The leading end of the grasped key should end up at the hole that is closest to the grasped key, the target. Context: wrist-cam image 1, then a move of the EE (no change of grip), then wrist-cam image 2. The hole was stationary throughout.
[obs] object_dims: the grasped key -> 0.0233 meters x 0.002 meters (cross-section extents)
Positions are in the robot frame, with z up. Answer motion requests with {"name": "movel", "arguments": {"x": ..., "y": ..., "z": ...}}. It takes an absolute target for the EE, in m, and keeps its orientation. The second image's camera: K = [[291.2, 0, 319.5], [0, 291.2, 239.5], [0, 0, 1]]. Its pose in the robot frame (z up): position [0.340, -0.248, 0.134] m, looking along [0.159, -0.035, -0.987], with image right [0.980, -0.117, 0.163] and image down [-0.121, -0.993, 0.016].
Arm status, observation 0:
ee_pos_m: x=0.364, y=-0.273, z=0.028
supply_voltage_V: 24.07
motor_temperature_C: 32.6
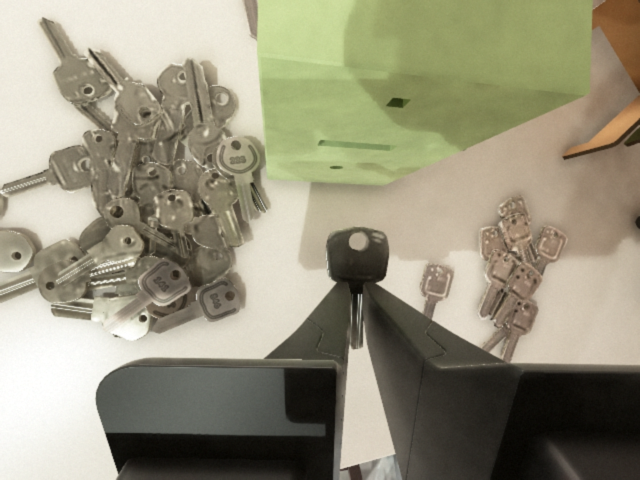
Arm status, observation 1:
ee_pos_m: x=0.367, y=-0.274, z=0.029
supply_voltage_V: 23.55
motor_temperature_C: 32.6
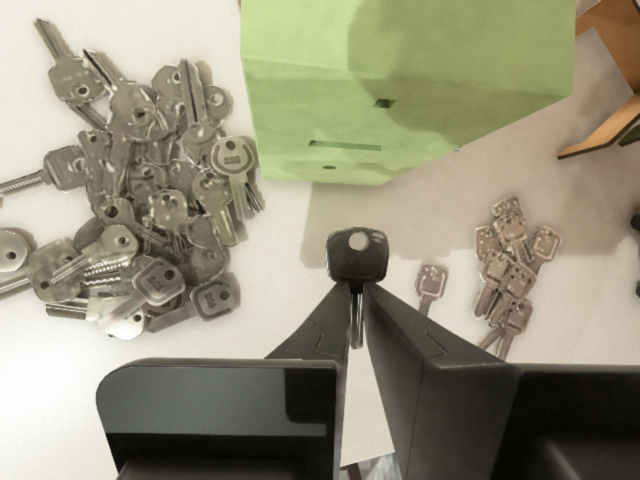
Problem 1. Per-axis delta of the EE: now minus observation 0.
x=0.003, y=-0.001, z=0.001
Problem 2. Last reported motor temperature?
32.6 C
